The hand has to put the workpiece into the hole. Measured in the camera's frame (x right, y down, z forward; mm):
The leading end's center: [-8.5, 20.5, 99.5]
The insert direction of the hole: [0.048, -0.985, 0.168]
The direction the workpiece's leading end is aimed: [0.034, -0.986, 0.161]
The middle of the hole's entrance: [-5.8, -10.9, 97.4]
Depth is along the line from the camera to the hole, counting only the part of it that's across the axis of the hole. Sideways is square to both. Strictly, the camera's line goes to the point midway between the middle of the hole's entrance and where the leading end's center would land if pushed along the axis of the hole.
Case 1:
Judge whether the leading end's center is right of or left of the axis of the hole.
left

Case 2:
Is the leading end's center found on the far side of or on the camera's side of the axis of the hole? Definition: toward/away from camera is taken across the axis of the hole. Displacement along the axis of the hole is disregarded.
far side

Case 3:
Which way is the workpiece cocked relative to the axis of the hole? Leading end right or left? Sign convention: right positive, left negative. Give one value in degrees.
-0.8
